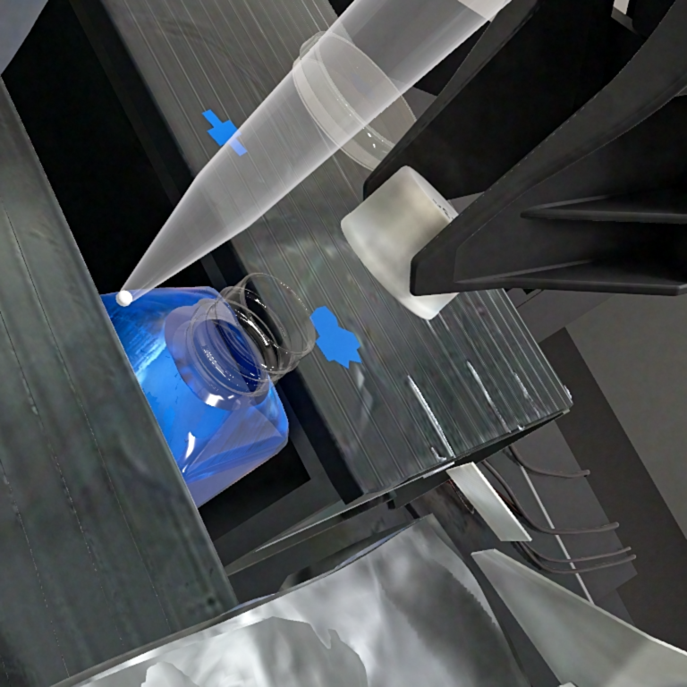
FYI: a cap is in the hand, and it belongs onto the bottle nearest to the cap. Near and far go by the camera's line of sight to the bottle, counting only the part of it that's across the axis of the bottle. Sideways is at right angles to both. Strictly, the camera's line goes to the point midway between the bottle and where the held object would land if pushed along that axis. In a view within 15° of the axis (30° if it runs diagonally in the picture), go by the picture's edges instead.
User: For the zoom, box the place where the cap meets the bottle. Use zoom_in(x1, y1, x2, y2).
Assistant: zoom_in(200, 170, 540, 510)
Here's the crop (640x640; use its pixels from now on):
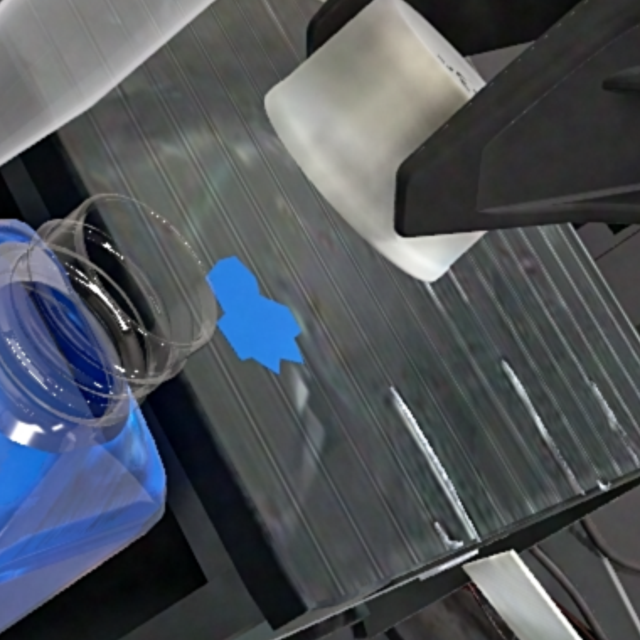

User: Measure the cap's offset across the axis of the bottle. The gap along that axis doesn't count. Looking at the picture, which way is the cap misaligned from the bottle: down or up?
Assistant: Down

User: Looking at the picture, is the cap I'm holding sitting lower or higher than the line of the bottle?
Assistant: lower

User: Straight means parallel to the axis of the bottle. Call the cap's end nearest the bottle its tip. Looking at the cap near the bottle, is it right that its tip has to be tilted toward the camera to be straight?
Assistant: No

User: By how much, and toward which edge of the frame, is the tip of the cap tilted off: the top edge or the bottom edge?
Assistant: 3.8° toward the bottom edge

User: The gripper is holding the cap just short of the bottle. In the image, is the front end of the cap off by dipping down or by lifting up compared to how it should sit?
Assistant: down

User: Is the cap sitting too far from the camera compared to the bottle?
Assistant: No

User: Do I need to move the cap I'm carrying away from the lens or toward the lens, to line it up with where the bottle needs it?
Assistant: I need to move it away from the lens.
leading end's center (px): [351, 187]
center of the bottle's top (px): [150, 269]
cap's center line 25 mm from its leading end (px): [467, 82]
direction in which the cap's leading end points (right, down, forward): [-0.71, 0.64, 0.30]
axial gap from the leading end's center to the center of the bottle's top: 44.8 mm
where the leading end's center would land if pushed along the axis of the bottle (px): [169, 329]
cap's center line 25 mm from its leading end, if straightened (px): [467, 96]
